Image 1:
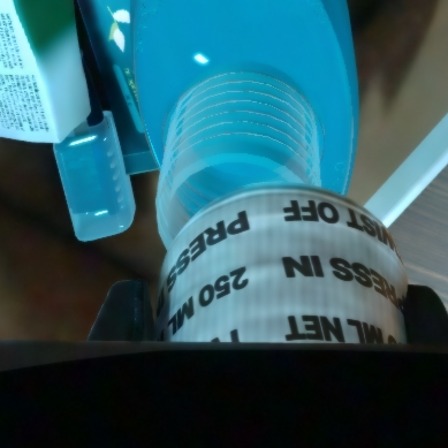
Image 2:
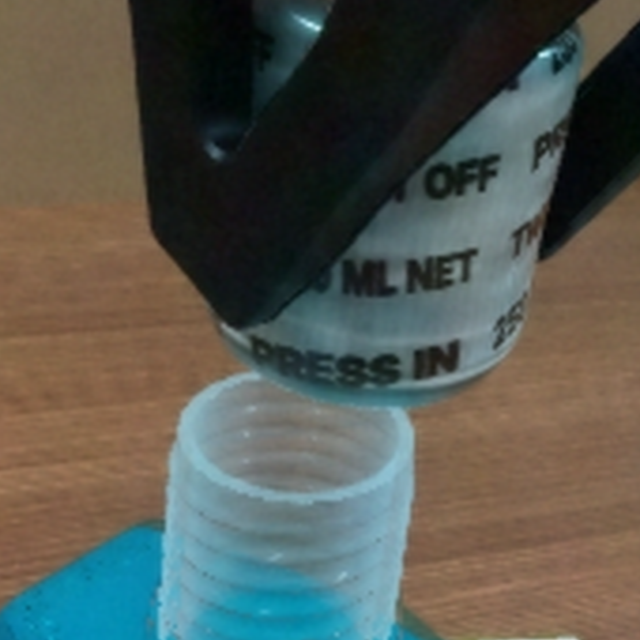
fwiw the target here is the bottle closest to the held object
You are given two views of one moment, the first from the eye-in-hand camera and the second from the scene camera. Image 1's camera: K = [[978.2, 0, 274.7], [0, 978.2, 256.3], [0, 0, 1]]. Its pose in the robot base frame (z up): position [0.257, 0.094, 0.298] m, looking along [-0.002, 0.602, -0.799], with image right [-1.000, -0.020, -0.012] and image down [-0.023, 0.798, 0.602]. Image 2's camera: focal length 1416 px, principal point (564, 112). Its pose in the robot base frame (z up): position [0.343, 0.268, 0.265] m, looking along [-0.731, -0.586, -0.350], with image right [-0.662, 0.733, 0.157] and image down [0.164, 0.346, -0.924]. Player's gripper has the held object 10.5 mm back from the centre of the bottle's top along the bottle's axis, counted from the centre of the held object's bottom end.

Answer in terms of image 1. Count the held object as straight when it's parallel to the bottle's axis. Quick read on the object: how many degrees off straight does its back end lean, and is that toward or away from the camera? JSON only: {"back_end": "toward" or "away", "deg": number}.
{"back_end": "away", "deg": 4.7}
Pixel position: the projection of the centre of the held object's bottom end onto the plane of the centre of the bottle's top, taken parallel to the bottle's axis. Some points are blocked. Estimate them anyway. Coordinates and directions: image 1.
(282, 222)
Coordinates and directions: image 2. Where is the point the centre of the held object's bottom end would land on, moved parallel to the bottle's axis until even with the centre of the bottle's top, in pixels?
(346, 408)
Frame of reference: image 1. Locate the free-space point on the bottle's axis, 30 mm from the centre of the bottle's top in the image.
(227, 365)
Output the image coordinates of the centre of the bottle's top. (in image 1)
(237, 222)
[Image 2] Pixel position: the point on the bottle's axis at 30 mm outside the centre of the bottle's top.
(327, 159)
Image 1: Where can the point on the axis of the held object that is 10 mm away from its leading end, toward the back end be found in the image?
(282, 318)
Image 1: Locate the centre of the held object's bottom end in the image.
(282, 266)
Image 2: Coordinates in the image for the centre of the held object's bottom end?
(357, 320)
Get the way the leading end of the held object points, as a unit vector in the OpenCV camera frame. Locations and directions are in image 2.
[-0.23, 0.89, 0.39]
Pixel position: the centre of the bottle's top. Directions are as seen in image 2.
(298, 430)
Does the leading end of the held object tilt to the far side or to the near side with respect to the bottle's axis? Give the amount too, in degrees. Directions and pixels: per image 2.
far side, 3.0°
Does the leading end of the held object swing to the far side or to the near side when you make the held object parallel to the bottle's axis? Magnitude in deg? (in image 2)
near side, 3.0°
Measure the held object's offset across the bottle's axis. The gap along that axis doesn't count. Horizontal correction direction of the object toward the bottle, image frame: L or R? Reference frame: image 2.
L
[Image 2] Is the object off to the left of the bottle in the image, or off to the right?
It's off to the right.
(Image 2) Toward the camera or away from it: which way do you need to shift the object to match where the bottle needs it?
Toward
